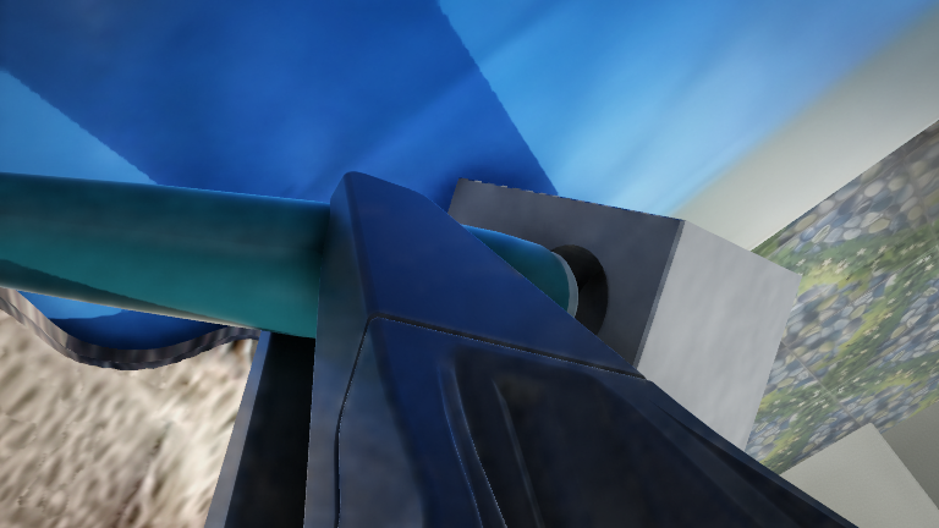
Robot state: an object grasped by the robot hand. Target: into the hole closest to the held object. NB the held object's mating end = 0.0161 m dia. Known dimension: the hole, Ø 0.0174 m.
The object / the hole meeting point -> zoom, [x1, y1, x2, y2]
[200, 10, 700, 510]
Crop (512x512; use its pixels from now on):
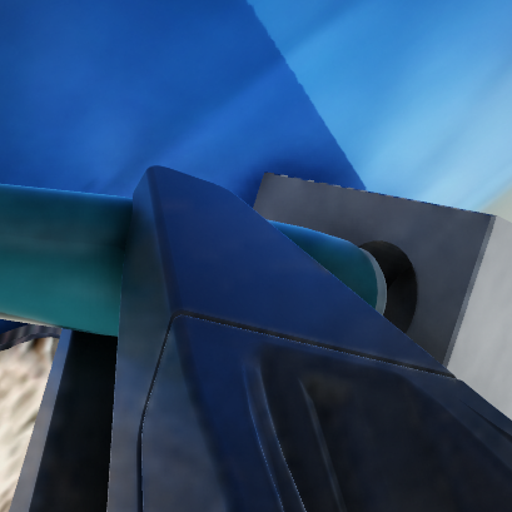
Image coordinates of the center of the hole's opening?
(367, 300)
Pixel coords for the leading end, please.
(359, 297)
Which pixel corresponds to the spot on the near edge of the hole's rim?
(414, 314)
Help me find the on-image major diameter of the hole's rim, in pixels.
124 px
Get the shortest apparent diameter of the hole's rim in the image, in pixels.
90 px
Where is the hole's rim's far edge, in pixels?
(326, 288)
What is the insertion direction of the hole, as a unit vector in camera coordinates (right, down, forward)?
[0.74, 0.23, 0.63]
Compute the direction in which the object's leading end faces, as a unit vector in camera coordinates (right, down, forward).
[0.80, 0.12, 0.59]
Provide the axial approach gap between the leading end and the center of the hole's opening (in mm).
2 mm
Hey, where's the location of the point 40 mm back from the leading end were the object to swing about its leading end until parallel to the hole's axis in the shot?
(105, 220)
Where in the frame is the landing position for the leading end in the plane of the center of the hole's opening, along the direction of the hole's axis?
(368, 300)
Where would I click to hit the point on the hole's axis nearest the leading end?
(359, 298)
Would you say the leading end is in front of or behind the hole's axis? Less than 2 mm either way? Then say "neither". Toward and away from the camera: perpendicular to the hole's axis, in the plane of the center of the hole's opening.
neither
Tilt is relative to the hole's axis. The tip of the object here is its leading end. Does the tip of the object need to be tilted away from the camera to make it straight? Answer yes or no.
yes
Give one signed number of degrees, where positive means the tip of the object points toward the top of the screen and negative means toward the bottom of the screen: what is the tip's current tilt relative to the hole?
7
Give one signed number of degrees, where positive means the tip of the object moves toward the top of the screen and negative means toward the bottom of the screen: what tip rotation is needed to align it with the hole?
-7
